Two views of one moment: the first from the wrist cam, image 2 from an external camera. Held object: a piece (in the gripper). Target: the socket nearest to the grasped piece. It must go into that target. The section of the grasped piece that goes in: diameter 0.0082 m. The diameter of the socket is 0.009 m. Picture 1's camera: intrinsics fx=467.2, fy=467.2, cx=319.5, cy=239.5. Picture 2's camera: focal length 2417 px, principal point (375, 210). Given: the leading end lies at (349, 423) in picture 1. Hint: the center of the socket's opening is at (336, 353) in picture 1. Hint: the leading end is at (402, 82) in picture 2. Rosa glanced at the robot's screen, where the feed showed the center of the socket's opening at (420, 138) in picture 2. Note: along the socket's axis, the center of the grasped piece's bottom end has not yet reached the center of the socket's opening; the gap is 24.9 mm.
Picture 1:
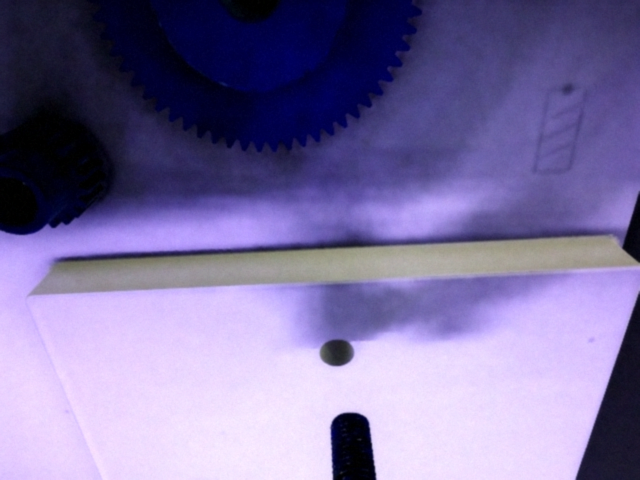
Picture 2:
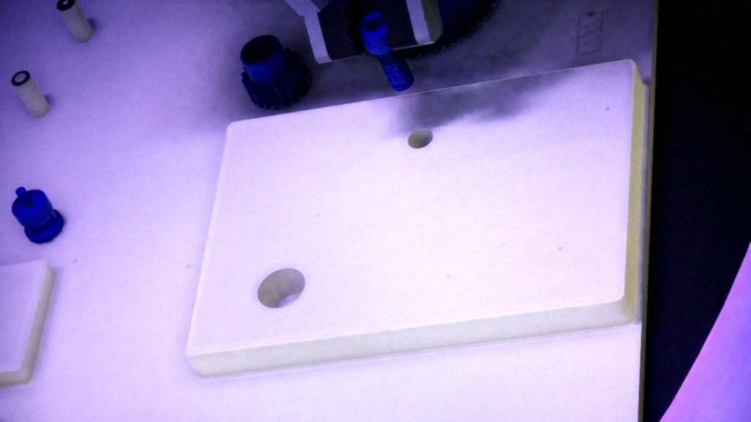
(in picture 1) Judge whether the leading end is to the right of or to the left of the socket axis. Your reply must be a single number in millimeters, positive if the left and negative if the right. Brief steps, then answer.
Leading end at (349, 423), socket at (336, 353)
Gap along the axis ≈ 24.9 mm
Pushed straight in, it lands at (342, 344)
Its miss has a component of 6.6 px to the right
Scale that way ≈ 3.84 px/mm
Offset = 6.6 / 3.84 = 1.7 mm
=> -1.7
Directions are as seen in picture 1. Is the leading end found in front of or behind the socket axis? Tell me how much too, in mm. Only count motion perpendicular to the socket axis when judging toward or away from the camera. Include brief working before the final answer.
Picture 1: leading end at (349, 423), socket at (336, 353)
Picture 2: leading end at (402, 82), socket at (420, 138)
Let g be the gap along the axis, d the offset away from picture 1's camera, and s the offset to the right in picture 1
s ≈ 1.7 mm
In picture 1 it looks 14.7 mm out along the axis: 0.67 g + 0.74 d - 0.01 s = 14.7
In picture 2 it looks 19.5 mm out along the axis: 0.73 g - 0.64 d - 0.25 s = 19.5
Solving: g = 24.9 mm, d = -2.7 mm
=> In front, 2.7 mm
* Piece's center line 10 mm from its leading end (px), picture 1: (352, 466)
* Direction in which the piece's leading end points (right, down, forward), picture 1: [0.00, -0.48, 0.88]
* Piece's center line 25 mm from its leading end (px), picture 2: (378, 31)
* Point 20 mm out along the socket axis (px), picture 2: (402, 99)
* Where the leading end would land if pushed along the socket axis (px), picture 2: (425, 131)
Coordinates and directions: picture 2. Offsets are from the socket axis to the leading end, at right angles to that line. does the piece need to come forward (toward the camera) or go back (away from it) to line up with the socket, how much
forward, 2.0 mm
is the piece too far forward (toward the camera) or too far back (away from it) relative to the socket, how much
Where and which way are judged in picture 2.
too far back, 2.0 mm
